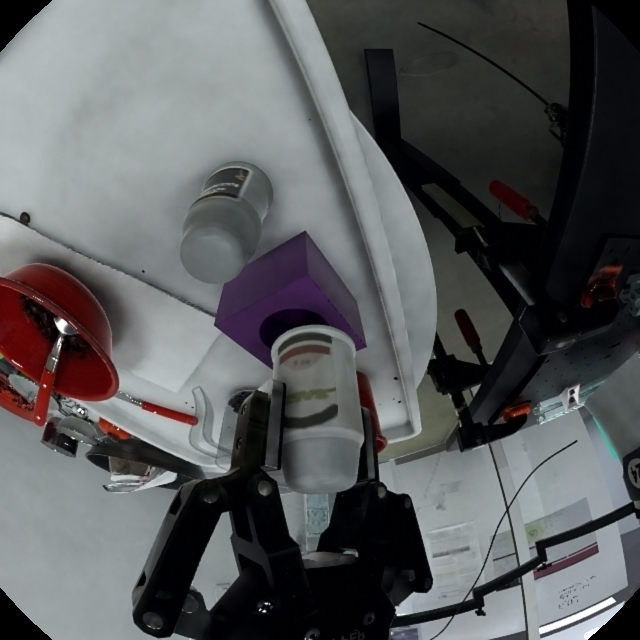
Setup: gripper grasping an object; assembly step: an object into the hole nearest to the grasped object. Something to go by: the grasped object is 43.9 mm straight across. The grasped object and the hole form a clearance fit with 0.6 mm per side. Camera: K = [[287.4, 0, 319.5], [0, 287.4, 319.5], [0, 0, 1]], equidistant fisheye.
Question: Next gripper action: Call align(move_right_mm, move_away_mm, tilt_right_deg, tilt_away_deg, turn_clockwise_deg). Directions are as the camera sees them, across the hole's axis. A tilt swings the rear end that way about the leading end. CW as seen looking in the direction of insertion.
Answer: align(-10.3, 17.6, 1, 1, 0)
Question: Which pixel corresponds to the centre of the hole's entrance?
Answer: [294, 333]
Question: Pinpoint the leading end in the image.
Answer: [313, 352]
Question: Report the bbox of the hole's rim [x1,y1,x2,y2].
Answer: [259, 308, 330, 354]
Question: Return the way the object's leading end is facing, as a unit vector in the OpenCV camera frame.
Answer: [-0.06, -0.72, 0.69]
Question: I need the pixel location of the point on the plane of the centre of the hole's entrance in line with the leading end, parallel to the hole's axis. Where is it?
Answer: [310, 313]
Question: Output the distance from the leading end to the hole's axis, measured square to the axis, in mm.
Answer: 20.4
